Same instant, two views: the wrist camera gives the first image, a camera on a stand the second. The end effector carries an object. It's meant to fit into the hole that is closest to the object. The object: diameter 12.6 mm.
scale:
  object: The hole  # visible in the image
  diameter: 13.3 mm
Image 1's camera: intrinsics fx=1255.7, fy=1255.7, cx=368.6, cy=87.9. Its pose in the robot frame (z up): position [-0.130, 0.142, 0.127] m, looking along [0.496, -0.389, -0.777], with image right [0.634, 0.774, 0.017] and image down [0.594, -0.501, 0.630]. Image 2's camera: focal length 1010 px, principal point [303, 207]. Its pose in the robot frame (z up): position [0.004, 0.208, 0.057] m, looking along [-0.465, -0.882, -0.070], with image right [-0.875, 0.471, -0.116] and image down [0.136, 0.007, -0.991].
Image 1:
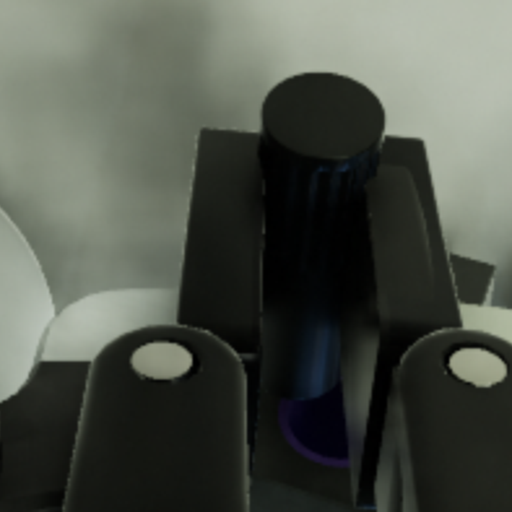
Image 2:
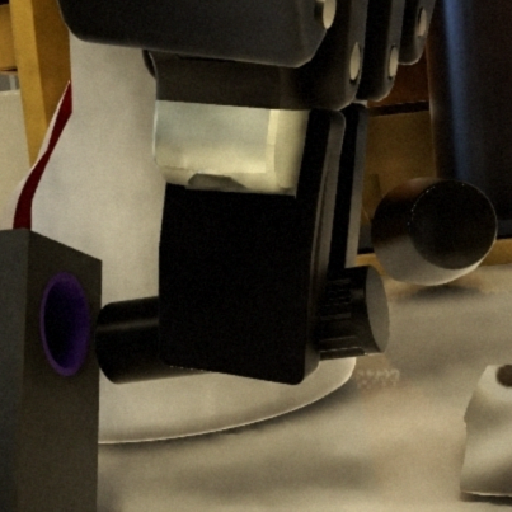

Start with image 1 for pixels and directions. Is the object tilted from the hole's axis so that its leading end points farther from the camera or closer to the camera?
Farther

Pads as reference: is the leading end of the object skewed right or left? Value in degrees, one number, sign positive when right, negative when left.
0.9

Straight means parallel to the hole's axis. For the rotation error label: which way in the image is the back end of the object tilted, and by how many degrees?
Right, 3.3°

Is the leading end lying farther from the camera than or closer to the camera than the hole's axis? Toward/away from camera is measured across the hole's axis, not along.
Farther
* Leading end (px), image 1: [296, 357]
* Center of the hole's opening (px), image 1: [341, 412]
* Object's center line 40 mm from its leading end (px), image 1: [322, 126]
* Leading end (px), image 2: [114, 343]
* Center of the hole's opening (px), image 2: [66, 323]
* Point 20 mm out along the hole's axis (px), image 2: [192, 313]
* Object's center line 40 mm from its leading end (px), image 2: [364, 310]
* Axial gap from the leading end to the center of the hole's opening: 4.6 mm
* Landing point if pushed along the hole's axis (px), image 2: [87, 345]
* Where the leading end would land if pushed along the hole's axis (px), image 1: [295, 380]

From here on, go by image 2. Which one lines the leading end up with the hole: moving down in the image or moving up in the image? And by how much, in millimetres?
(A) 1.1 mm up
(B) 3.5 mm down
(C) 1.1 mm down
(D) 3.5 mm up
D

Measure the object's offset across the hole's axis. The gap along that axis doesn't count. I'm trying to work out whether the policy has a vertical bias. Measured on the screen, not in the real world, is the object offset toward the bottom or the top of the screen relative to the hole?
Bottom

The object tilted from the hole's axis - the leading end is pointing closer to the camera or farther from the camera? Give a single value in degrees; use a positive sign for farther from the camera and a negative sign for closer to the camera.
3.9

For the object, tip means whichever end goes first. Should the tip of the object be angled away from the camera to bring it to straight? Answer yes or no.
no
